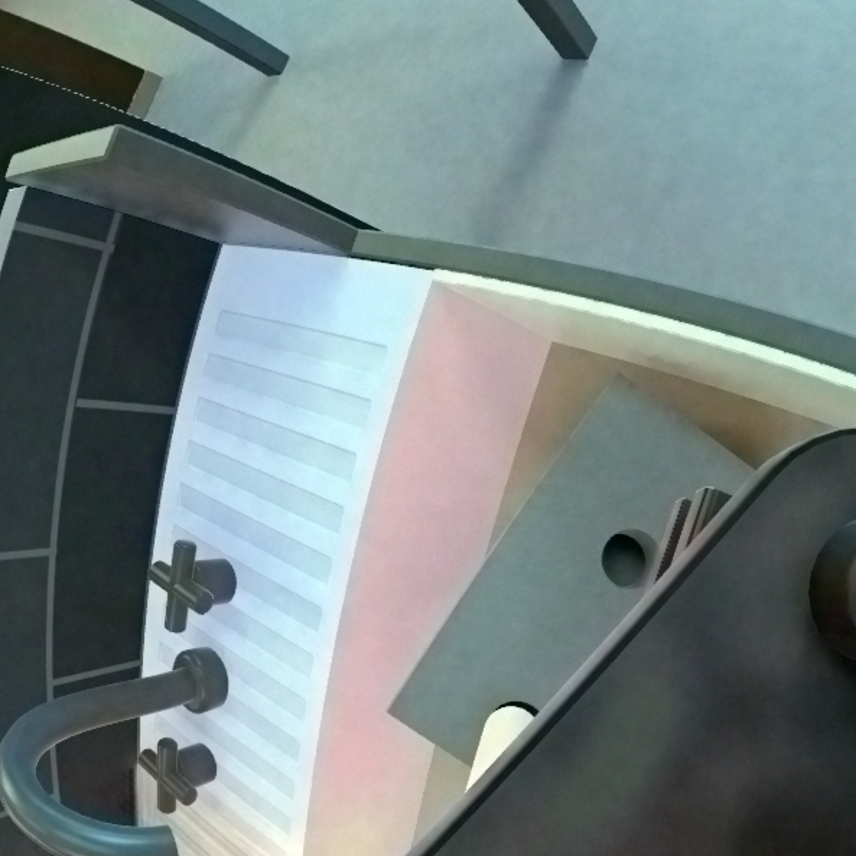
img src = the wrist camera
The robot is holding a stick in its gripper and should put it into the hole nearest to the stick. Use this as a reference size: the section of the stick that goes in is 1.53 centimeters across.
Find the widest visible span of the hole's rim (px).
60 px

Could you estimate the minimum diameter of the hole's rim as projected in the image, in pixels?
58 px

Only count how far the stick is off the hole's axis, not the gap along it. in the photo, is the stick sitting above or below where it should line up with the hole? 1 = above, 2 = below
1

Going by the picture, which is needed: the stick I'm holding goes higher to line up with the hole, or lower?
lower

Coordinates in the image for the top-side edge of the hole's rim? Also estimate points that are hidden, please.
(515, 700)

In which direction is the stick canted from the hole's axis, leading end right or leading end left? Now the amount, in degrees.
right, 1°

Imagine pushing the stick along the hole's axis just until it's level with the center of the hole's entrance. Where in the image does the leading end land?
(512, 715)

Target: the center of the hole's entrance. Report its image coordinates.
(516, 730)

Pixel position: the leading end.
(511, 733)

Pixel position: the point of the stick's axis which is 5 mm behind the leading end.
(511, 737)
